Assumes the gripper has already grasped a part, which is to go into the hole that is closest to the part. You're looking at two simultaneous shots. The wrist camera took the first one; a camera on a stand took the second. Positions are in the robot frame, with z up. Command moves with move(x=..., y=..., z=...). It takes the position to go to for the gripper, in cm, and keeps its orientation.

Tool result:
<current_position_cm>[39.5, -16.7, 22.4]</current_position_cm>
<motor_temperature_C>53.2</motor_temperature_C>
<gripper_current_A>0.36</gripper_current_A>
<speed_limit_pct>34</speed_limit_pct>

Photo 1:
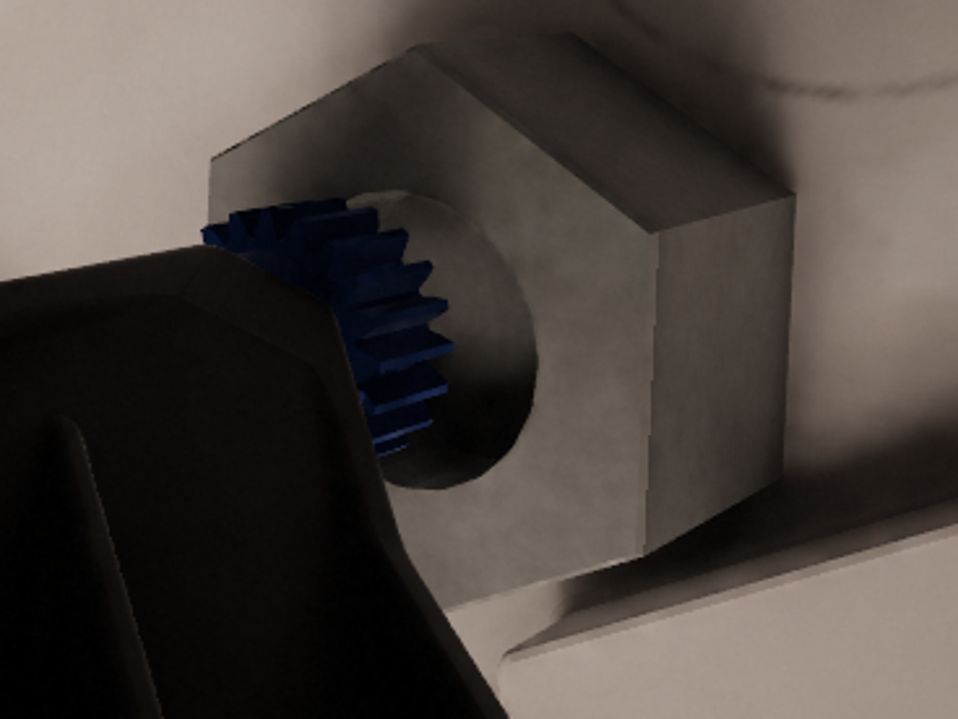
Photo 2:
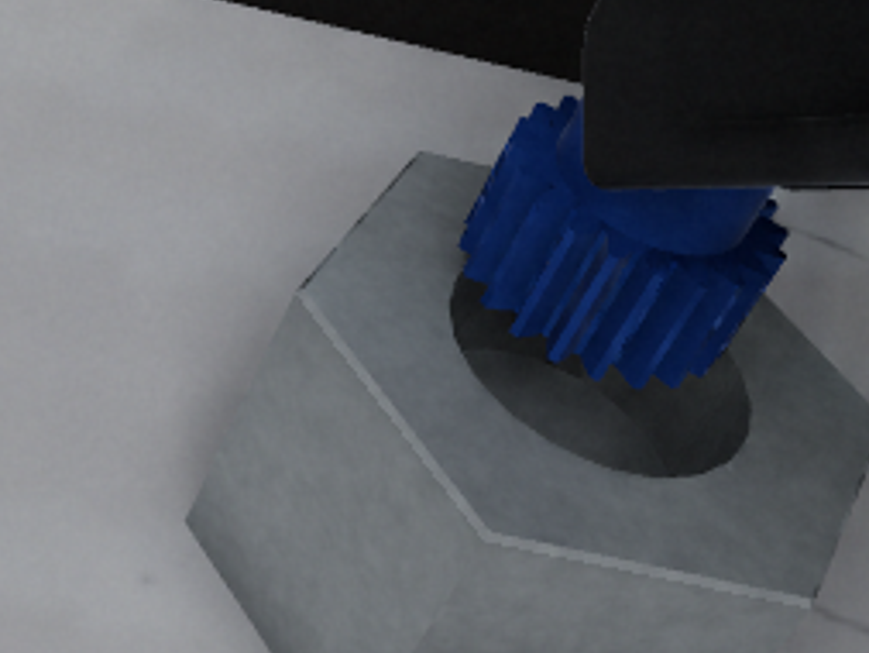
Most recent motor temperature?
53.2 C
